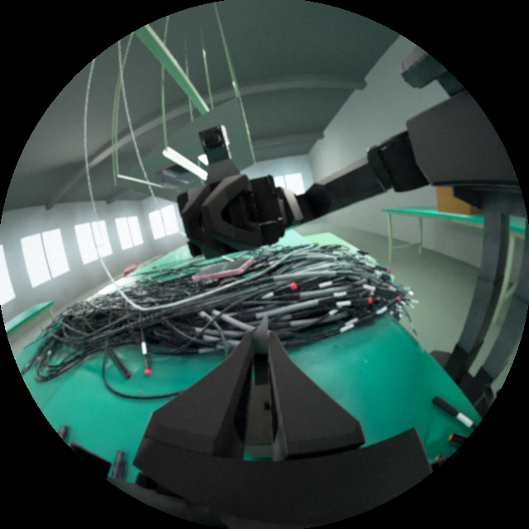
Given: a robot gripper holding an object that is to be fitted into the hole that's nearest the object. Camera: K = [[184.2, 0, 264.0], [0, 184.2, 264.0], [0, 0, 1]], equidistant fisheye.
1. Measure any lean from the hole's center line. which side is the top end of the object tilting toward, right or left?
right
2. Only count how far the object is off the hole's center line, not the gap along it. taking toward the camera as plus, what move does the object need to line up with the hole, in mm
+7.4 mm
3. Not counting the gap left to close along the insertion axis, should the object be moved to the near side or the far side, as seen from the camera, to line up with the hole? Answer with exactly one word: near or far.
near
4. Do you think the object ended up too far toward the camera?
No
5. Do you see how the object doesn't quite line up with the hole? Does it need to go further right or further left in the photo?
It needs to go further right.
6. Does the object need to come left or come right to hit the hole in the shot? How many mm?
Right, 1.9 mm
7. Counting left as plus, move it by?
-1.9 mm
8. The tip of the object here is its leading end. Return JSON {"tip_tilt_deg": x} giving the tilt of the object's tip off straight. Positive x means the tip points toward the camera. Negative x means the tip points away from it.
{"tip_tilt_deg": -6}
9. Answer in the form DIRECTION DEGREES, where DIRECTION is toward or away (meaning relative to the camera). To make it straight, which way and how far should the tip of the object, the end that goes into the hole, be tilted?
toward 6
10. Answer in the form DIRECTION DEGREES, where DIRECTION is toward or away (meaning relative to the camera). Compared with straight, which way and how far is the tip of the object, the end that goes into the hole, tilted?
away 6
